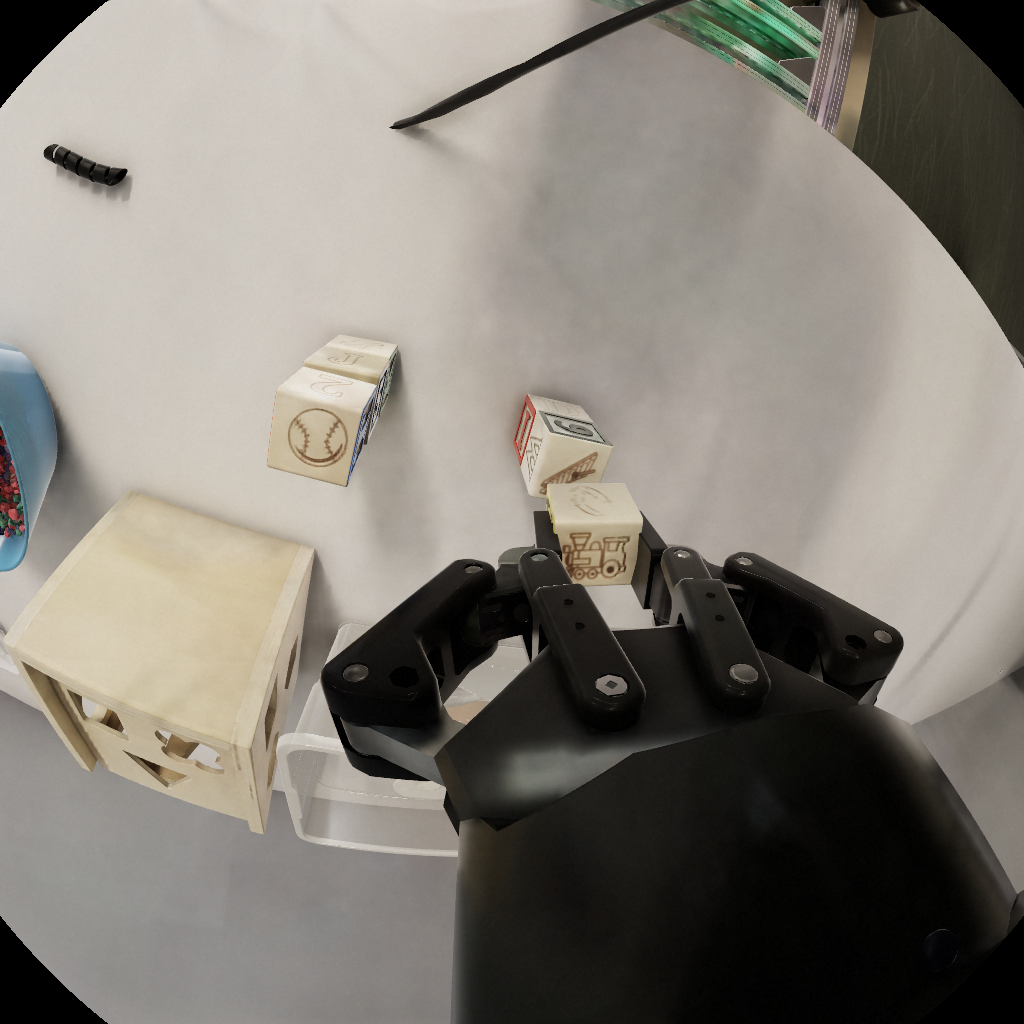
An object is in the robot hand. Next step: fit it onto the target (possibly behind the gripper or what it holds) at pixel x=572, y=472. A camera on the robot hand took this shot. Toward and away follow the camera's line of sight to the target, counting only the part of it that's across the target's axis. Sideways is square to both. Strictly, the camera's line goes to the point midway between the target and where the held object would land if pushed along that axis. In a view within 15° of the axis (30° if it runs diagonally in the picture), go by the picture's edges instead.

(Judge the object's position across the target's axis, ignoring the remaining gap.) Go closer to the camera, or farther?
Closer.
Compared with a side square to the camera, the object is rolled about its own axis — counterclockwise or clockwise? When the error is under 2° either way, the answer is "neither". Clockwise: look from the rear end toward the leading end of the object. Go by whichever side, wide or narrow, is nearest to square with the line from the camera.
clockwise
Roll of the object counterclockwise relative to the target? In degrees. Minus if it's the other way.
15
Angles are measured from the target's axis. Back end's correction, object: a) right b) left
a
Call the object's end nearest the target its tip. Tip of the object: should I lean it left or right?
Left.
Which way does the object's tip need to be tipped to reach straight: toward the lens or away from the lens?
Toward the lens, by 5°.
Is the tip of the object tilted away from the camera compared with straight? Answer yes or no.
yes
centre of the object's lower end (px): (583, 514)
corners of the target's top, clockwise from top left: (549, 432), (615, 447), (591, 507), (529, 496)
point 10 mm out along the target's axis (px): (577, 483)
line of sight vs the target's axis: 30°
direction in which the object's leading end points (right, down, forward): [-0.02, -0.49, 0.87]
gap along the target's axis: 21.7 mm
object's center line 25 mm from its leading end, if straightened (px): (601, 551)
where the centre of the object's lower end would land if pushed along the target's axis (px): (571, 487)
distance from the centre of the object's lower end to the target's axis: 7.5 mm
